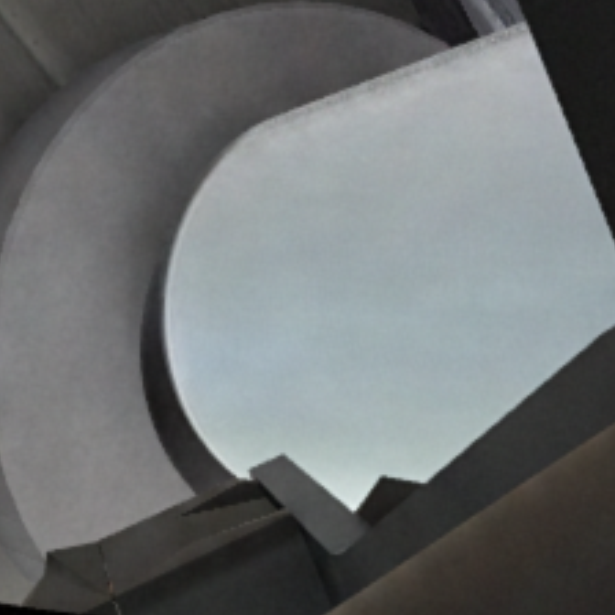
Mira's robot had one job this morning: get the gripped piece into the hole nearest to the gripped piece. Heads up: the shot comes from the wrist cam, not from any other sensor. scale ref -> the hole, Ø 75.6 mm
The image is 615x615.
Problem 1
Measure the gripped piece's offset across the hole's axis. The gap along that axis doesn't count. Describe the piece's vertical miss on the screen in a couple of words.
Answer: Too far up

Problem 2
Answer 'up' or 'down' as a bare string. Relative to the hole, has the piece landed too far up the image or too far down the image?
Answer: up
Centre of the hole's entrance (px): (325, 338)
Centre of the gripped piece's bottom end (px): (339, 304)
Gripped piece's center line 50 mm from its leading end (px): (487, 280)
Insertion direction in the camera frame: [-0.52, 0.11, 0.85]
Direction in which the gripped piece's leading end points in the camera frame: [-0.52, 0.20, 0.83]
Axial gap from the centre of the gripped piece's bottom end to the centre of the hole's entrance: 7.9 mm
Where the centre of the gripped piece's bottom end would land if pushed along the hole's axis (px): (320, 304)
